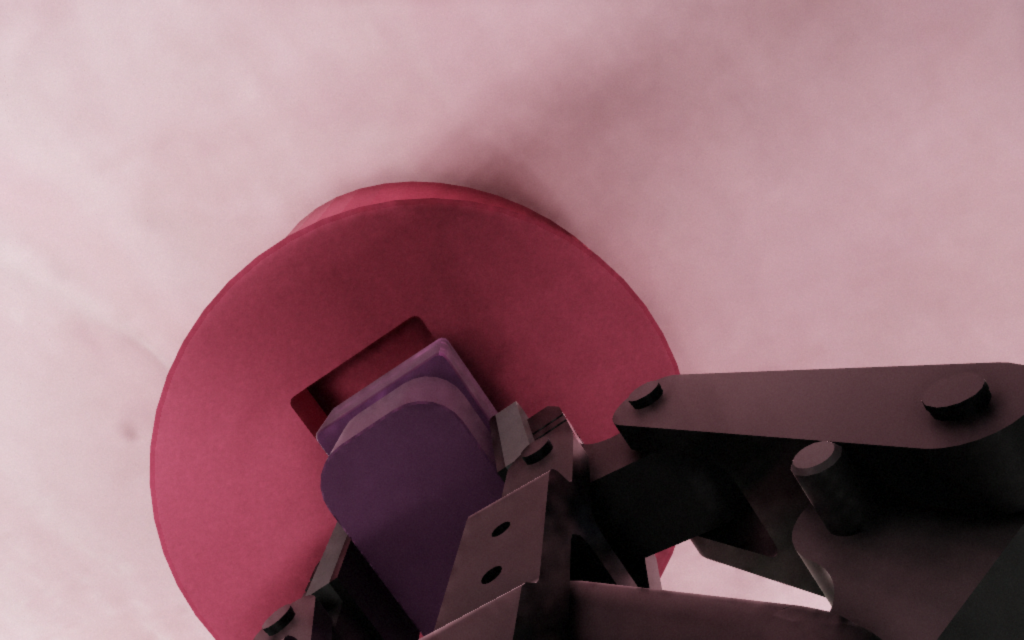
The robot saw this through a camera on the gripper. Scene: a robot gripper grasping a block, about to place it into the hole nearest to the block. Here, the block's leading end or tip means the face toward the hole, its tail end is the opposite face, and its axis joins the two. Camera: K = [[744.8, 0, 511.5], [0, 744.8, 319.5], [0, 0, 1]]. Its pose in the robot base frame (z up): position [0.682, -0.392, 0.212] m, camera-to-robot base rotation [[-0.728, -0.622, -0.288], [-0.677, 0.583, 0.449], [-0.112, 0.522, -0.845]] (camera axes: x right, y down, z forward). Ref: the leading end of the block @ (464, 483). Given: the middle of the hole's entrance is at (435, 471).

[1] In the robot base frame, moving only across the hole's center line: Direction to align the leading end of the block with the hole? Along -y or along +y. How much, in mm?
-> +y, 2.6 mm
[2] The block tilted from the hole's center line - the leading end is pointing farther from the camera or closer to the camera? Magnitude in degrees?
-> closer, 1 degree
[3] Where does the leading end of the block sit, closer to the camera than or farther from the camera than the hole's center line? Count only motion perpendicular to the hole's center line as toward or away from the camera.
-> farther
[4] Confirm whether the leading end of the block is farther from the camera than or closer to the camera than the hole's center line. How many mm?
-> farther, 3.2 mm
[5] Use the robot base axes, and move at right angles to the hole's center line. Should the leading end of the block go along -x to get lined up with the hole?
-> no
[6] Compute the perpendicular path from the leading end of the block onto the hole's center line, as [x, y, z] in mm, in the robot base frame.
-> [6.2, 2.6, 0.6]
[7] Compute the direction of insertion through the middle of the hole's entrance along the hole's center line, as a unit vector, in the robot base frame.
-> [-0.11, 0.48, -0.87]
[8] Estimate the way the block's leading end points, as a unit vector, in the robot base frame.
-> [-0.15, 0.41, -0.90]
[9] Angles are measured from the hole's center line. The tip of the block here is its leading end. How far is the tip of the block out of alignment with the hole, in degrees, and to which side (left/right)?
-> 5 degrees, right
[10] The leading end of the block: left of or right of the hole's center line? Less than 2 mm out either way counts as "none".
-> right
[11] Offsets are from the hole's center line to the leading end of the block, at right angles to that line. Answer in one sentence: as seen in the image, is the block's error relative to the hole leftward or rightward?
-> Its error is rightward.
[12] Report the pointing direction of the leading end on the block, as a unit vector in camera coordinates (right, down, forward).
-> [-0.06, -0.14, 0.99]
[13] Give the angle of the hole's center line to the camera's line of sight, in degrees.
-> 18 degrees
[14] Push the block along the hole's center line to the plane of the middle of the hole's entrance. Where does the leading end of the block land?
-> (463, 479)
